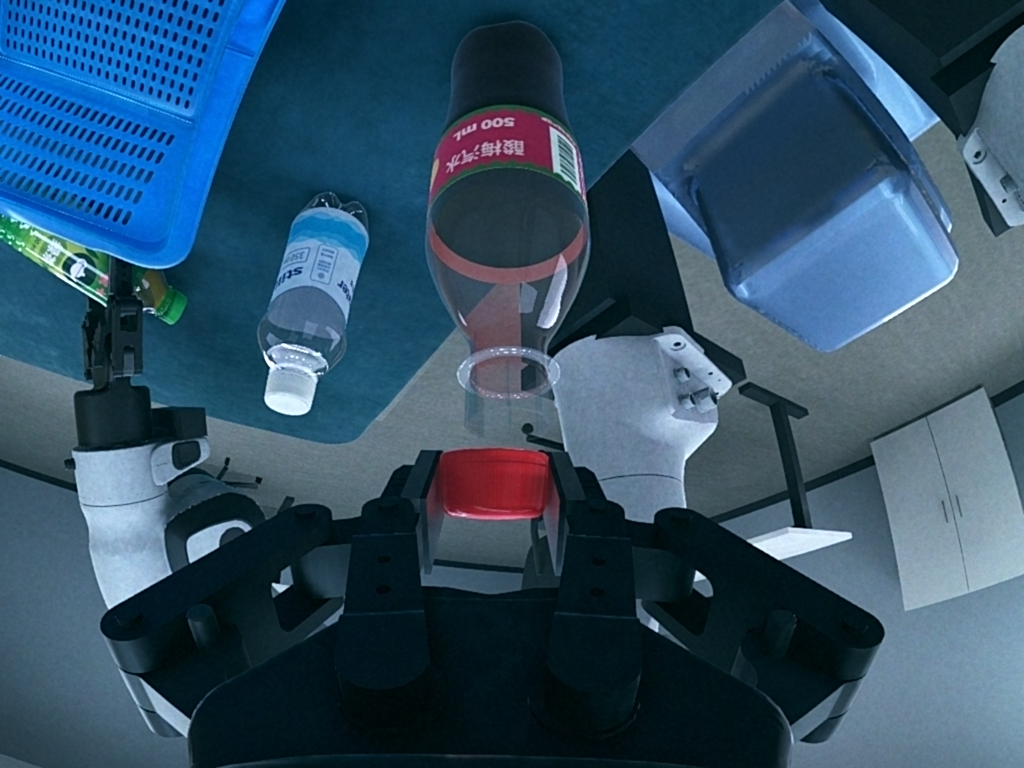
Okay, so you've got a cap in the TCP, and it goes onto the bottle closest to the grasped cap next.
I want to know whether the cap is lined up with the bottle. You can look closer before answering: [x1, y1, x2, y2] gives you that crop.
[390, 360, 610, 580]
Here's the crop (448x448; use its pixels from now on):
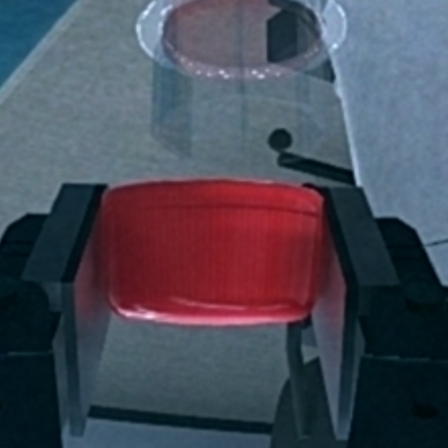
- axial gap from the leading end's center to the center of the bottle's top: 7.8 mm
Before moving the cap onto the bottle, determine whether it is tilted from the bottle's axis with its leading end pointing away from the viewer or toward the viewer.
toward
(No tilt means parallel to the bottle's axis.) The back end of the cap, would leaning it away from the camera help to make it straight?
No
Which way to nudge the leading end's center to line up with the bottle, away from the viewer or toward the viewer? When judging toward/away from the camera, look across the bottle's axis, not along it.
toward
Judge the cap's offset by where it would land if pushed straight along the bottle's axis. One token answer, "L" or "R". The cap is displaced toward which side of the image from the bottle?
L
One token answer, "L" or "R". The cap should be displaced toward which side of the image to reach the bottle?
R
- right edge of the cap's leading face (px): [322, 196]
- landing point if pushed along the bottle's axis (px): [212, 146]
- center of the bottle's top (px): [243, 135]
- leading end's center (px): [212, 196]
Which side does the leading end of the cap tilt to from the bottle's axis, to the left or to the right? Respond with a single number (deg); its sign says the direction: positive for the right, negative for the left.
0.6
